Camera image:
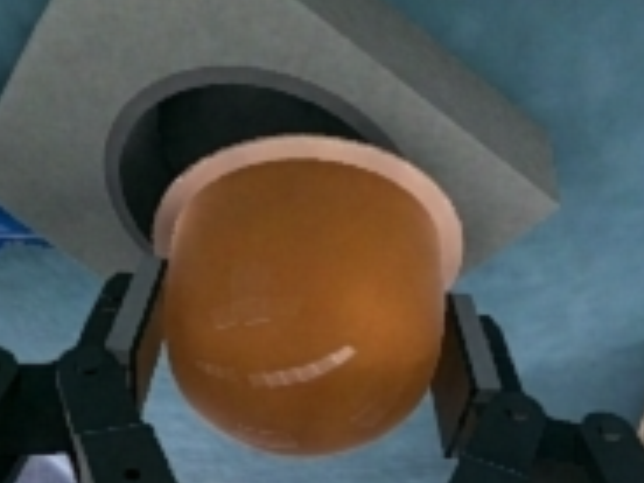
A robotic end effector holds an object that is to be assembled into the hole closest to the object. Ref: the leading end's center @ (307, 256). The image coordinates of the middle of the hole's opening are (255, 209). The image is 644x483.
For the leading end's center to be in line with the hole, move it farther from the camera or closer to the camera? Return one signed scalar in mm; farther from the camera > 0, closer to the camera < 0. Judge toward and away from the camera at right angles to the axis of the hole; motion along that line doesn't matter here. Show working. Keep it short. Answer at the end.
Leading end at (307, 256), hole at (255, 209)
Gap along the axis ≈ 18.6 mm
Pushed straight in, it lands at (319, 209)
Its miss has a component of 19.8 px closer to the camera
Scale that way ≈ 2.5 px/mm
Offset = 19.8 / 2.5 = 7.9 mm
Final answer: 7.9
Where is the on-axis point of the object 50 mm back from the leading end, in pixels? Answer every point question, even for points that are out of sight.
(297, 424)
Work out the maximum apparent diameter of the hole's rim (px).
293 px
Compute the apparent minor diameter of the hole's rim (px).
210 px
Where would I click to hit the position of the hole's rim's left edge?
(119, 162)
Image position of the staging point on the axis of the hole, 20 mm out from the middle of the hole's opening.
(237, 258)
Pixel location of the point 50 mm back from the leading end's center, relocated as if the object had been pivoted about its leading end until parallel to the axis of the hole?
(262, 417)
